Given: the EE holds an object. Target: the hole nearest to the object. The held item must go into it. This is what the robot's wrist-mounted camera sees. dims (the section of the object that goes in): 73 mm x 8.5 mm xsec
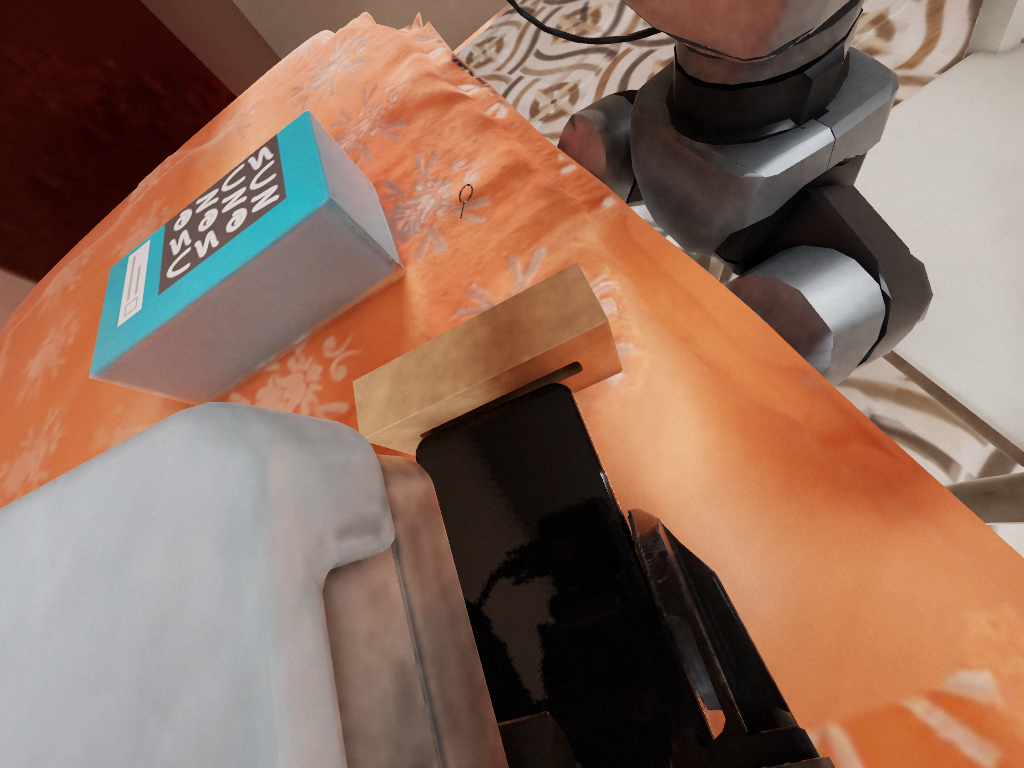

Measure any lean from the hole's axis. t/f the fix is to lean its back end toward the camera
true
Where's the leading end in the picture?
(488, 412)
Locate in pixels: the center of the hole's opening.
(499, 403)
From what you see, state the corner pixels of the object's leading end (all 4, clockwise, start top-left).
(417, 438), (557, 378), (561, 384), (427, 442)
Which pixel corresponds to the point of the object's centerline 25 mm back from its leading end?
(504, 468)
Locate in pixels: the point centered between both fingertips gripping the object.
(535, 556)
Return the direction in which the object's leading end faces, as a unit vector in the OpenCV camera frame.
[-0.30, -0.87, 0.40]
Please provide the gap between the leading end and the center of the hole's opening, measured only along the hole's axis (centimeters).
0.12
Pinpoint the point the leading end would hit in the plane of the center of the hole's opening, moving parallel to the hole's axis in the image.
(487, 409)
